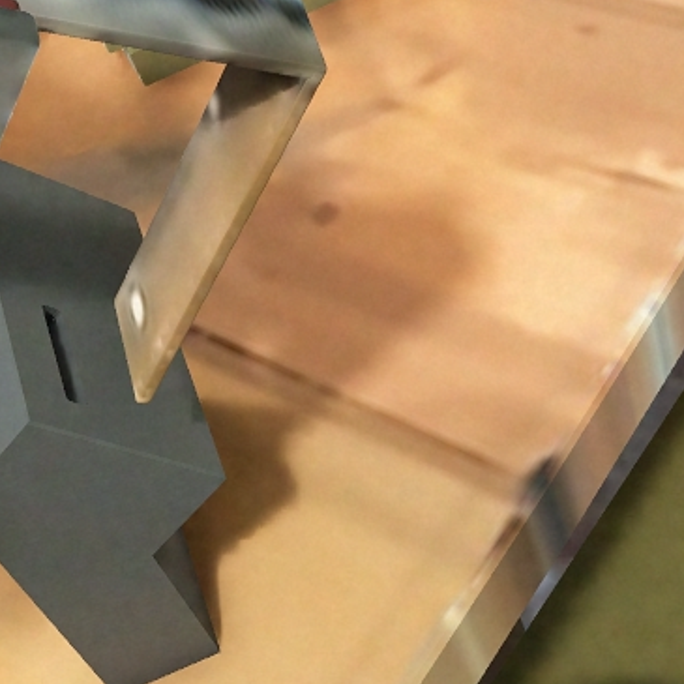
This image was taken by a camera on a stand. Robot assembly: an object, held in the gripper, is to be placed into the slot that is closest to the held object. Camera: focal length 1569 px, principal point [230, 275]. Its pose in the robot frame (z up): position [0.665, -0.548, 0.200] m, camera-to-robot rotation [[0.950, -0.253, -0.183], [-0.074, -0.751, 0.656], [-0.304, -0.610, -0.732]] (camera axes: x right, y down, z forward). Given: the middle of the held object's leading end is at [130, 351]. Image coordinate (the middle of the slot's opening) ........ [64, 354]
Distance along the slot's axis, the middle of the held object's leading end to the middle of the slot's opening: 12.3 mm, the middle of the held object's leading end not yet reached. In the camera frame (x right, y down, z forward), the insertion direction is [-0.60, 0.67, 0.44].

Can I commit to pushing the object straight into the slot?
Not yet. Tilt the object's rear end 9° right and 15° away from the camera, pivoting on its leading end. Shift the object 7.2 mm left and 7.4 mm away from the camera. Then slide it straight in.
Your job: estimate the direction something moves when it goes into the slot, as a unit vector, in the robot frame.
[-0.82, -0.17, -0.55]
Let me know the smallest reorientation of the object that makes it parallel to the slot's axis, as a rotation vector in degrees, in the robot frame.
[-6, 15, 5]
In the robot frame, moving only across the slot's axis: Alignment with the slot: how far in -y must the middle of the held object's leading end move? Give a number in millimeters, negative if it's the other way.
-10.0
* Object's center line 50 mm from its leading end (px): [272, 100]
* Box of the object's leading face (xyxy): [112, 300, 149, 405]
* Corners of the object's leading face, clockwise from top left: [112, 300], [126, 302], [149, 405], [135, 404]
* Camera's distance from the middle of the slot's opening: 23.9 cm
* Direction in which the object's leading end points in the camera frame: [-0.39, 0.65, 0.65]
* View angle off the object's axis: 45°
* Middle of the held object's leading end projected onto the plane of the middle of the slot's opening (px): [83, 406]
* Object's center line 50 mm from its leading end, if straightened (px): [349, 101]
